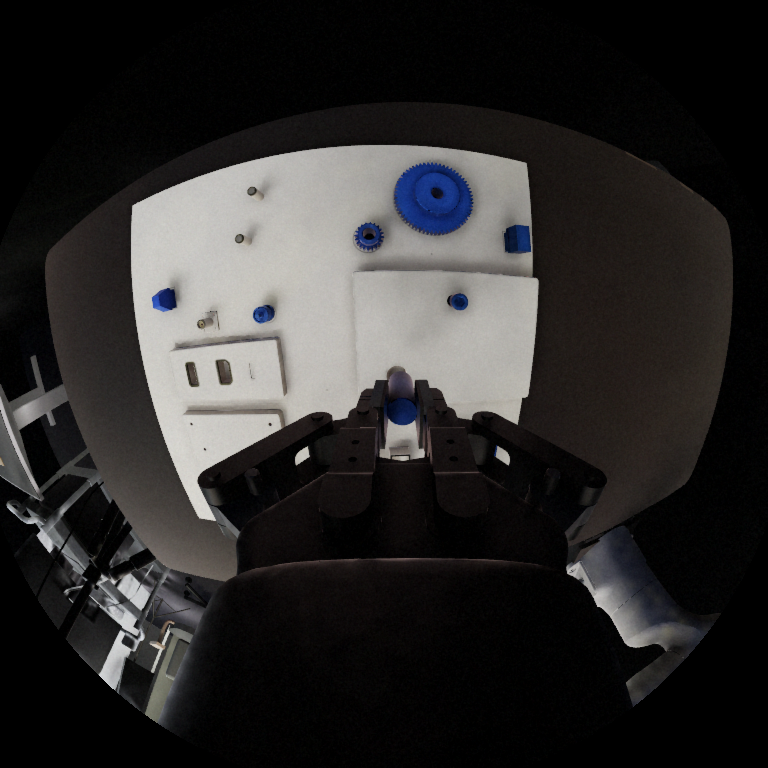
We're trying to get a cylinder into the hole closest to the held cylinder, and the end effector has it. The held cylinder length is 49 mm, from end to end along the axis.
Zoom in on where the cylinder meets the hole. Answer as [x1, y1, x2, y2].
[350, 320, 470, 440]
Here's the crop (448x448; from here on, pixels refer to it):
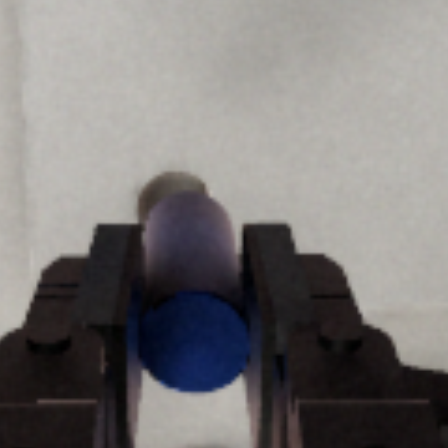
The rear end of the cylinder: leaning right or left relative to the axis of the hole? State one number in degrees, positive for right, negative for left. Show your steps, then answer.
Leading end at (189, 232)
30 mm back along its center line: (193, 292)
If it were straight, that would be at (208, 296)
The difference has a component of 13.7 px left
At about 6.56 px/mm, that's 13.7 / 6.56 = 2.1 mm
Its rear end leans asin(2.1 / 30) = 4° that way, so its leading end points right
Answer: -4
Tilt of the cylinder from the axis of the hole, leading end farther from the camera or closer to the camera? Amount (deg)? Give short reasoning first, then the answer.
Leading end at (189, 232)
30 mm back along its center line: (193, 292)
If it were straight, that would be at (208, 296)
The difference has a component of 7.2 px closer to the camera
At about 6.03 px/mm, that's 7.2 / 6.03 = 1.2 mm
Its rear end leans asin(1.2 / 30) = 2° that way, so its leading end points farther from the camera
Answer: 2 deg farther
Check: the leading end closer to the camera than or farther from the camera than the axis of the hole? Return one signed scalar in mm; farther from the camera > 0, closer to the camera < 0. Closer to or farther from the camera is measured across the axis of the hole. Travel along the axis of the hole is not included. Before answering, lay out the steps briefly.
Leading end at (189, 232), hole at (175, 210)
Gap along the axis ≈ 32.6 mm
Pushed straight in, it lands at (174, 181)
Its miss has a component of 27.9 px closer to the camera
Scale that way ≈ 4.55 px/mm
Offset = 27.9 / 4.55 = 6.1 mm
Answer: -6.1
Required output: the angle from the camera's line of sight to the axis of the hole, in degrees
18
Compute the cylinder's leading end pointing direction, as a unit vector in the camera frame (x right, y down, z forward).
[0.04, -0.31, 0.95]
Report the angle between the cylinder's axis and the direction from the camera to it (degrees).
18
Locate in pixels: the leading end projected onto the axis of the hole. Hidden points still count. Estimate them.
(190, 265)
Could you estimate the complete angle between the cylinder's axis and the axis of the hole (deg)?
5
